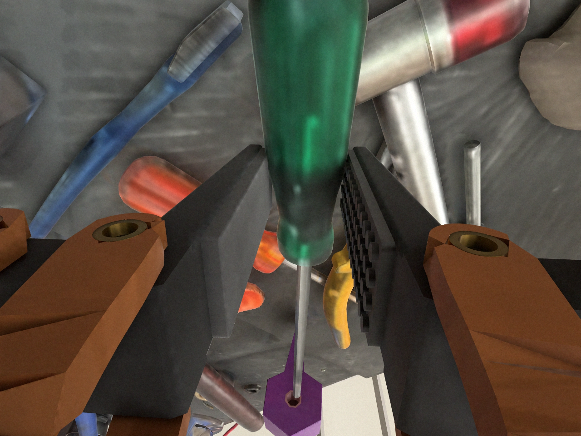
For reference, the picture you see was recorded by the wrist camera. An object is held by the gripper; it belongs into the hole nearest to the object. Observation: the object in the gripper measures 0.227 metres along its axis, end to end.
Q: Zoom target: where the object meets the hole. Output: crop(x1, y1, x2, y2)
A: crop(260, 336, 360, 436)
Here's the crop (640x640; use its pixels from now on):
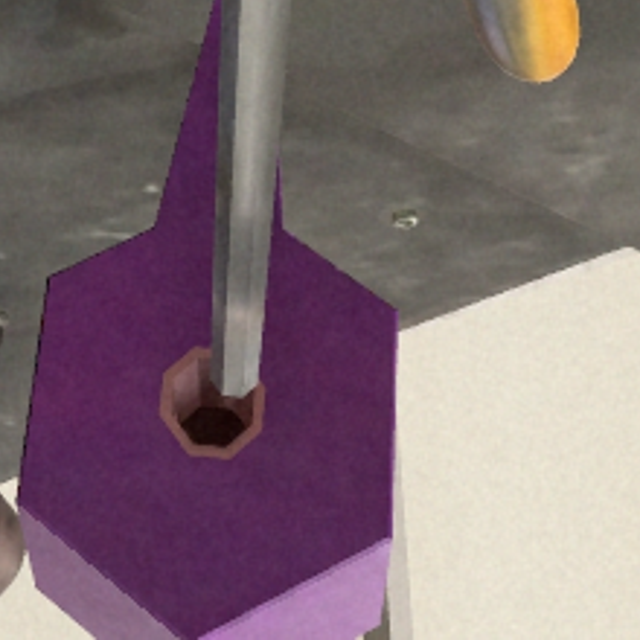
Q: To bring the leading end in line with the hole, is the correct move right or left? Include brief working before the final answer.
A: Leading end at (234, 374), hole at (212, 401)
Gap along the axis ≈ 22.3 mm
Pushed straight in, it lands at (235, 448)
Its miss has a component of 22.3 px right
Scale that way ≈ 9.08 px/mm
Offset = 22.3 / 9.08 = 2.5 mm
Final answer: left
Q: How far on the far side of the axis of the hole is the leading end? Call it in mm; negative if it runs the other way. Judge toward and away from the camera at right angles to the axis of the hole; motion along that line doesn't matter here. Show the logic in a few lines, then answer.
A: Leading end at (234, 374), hole at (212, 401)
Gap along the axis ≈ 22.3 mm
Pushed straight in, it lands at (235, 448)
Its miss has a component of 47.3 px toward the camera
Scale that way ≈ 9.93 px/mm
Offset = 47.3 / 9.93 = 4.8 mm
Final answer: -4.8
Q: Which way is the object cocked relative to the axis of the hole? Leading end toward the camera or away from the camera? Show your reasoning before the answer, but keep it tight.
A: Leading end at (234, 374)
50 mm back along its center line: (237, 130)
If it were straight, that would be at (232, 164)
The difference has a component of 34.4 px away from the camera
At about 11.55 px/mm, that's 34.4 / 11.55 = 3.0 mm
Its tail end leans asin(3.0 / 50) = 3° that way, so its leading end points toward the camera
Final answer: toward
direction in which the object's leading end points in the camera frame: [0.01, 0.77, 0.64]
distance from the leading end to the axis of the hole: 5.4 mm
